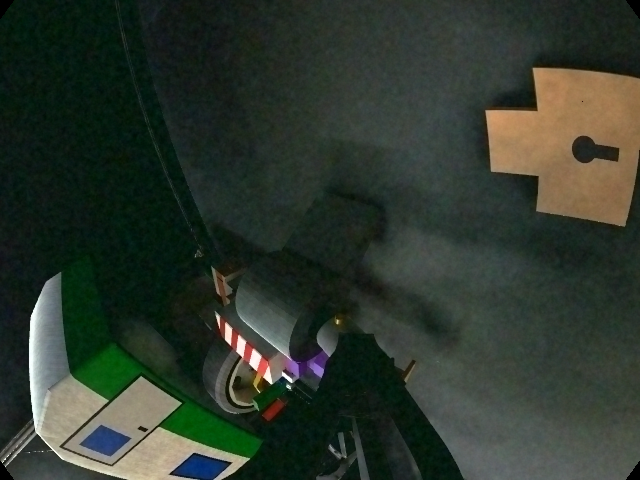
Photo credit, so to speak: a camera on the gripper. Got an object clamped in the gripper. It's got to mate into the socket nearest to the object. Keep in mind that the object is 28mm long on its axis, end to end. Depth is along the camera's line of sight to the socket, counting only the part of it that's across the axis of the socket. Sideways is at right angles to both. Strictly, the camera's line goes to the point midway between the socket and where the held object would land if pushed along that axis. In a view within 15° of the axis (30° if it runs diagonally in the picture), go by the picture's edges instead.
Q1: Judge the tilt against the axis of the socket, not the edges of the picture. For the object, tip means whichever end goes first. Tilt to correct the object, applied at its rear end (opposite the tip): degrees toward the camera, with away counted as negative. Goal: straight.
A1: -6°
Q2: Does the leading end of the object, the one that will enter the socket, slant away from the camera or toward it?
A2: away
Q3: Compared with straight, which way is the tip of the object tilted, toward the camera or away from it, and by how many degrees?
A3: Away from the camera, 6°
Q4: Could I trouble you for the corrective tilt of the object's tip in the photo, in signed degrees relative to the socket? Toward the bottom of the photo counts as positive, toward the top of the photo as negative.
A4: +15°
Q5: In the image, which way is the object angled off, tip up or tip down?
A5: Tip up
